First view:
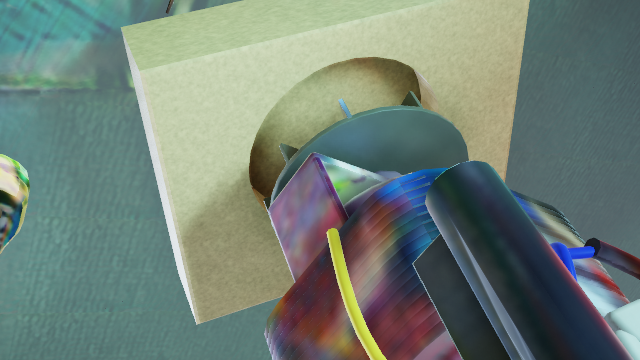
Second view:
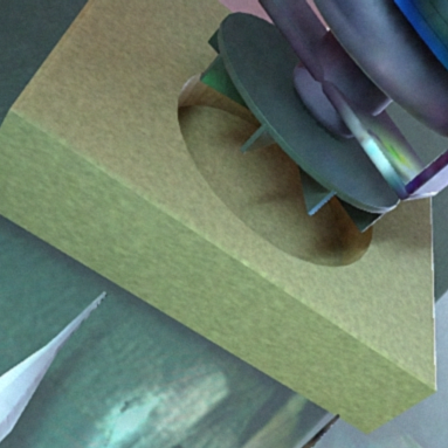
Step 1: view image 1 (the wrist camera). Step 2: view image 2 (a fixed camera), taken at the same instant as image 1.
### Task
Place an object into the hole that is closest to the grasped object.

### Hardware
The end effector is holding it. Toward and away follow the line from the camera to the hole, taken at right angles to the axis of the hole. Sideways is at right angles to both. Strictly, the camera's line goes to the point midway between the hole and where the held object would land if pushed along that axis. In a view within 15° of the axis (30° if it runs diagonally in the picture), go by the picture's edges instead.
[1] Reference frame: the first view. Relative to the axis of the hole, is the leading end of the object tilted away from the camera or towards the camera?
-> towards

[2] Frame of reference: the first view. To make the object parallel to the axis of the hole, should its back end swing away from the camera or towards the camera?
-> towards

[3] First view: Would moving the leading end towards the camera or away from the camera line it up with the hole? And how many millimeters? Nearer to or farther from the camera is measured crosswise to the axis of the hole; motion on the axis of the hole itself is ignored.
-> towards, 5.7 mm

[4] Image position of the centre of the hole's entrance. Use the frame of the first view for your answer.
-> [347, 150]

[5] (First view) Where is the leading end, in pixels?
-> [361, 172]

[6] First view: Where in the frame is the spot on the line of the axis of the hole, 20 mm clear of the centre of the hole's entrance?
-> [373, 186]

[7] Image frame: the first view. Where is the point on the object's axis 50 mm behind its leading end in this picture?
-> [423, 290]

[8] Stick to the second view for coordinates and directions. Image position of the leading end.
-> [293, 135]

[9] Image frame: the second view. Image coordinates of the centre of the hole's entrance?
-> [282, 165]

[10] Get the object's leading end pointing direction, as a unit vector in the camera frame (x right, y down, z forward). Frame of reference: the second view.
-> [-0.65, 0.50, 0.57]

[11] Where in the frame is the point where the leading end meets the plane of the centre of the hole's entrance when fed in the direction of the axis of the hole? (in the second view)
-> [279, 151]

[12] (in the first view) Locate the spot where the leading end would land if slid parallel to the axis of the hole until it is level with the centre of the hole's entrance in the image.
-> [353, 161]
